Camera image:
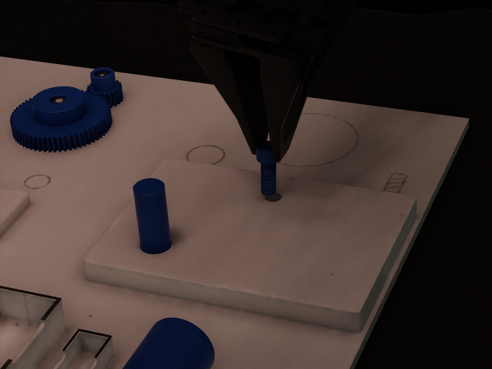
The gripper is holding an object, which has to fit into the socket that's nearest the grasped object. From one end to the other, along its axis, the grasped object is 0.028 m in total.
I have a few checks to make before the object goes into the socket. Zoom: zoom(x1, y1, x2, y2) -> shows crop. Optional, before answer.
zoom(220, 120, 320, 220)
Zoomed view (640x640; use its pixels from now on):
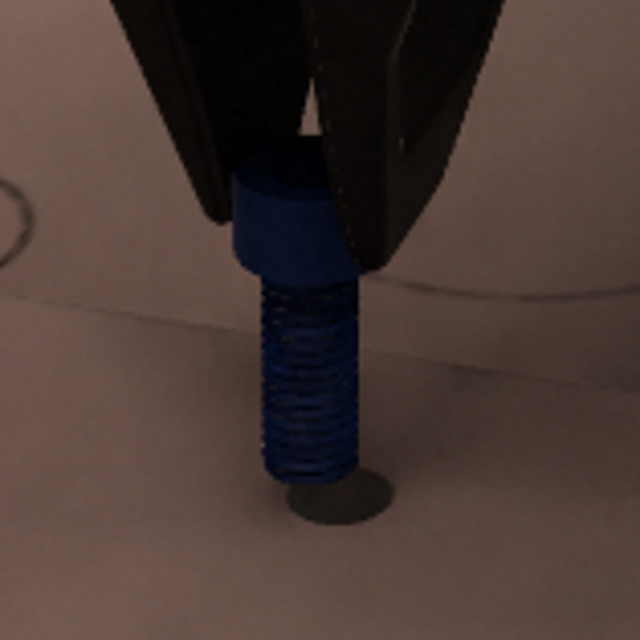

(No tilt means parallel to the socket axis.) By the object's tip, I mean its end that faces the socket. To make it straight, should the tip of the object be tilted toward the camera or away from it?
The tip should be tilted 4° away from the camera.

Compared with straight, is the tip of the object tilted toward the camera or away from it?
The tip is tilted 4° toward the camera.

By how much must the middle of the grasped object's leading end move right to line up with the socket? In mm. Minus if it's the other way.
+2.4

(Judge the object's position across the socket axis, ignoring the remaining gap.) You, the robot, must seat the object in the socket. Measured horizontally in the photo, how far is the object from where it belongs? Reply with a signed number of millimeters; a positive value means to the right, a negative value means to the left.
-2.4 mm

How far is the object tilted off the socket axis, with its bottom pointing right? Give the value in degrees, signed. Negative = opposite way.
-3

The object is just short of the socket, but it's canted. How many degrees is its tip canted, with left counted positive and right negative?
+3°

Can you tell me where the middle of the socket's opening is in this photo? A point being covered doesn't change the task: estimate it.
(340, 494)

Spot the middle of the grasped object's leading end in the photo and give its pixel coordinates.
(310, 462)

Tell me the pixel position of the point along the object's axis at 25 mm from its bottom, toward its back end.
(308, 201)

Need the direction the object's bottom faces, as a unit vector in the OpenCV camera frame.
[0.01, 0.88, 0.48]

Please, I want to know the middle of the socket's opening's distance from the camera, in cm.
70.6 cm

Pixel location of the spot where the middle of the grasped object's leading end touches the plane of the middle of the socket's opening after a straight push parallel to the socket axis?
(312, 497)

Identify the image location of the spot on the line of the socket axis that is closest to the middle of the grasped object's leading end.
(338, 459)
